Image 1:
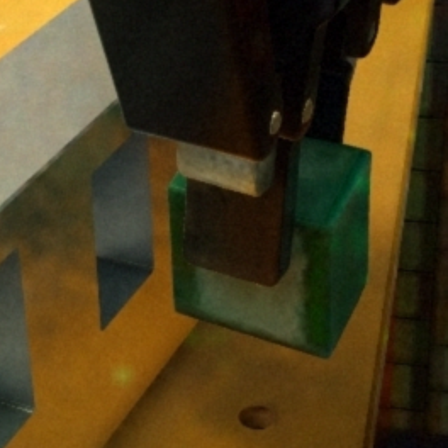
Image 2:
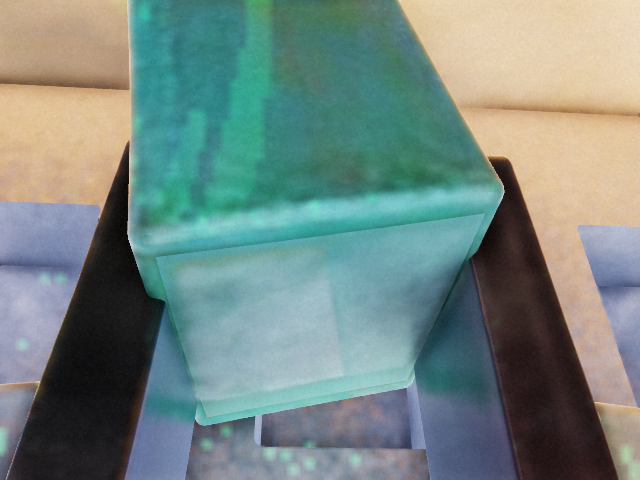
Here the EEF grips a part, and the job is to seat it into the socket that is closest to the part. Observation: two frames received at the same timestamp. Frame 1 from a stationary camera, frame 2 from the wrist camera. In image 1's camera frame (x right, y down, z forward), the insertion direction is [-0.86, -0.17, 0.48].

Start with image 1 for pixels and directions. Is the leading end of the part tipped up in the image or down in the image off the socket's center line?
up
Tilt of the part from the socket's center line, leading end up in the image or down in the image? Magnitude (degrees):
3° up
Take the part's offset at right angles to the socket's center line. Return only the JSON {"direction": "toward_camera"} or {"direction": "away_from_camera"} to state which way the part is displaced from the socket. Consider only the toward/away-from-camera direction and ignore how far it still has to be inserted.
{"direction": "away_from_camera"}
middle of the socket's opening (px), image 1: [124, 225]
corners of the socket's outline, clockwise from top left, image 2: [268, 211], [419, 218], [448, 450], [251, 446]
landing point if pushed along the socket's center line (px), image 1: [145, 204]
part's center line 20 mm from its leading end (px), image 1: [272, 236]
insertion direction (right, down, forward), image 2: [-0.06, 0.56, 0.83]
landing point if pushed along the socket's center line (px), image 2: [280, 312]
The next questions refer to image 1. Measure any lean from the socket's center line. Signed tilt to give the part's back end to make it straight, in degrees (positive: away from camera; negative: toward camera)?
-3°
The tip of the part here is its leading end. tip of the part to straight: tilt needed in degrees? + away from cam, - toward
+3°
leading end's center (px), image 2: [280, 276]
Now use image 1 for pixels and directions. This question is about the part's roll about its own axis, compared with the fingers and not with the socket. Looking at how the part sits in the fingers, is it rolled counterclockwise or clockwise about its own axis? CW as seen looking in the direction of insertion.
counterclockwise
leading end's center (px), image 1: [191, 213]
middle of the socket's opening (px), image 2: [347, 315]
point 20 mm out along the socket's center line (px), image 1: [204, 243]
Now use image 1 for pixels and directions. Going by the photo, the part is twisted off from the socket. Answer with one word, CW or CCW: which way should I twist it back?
CW
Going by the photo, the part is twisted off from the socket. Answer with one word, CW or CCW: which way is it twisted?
CCW
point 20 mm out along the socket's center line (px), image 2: [363, 250]
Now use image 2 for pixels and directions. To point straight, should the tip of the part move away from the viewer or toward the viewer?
away
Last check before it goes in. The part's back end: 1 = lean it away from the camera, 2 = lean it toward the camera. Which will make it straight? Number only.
2
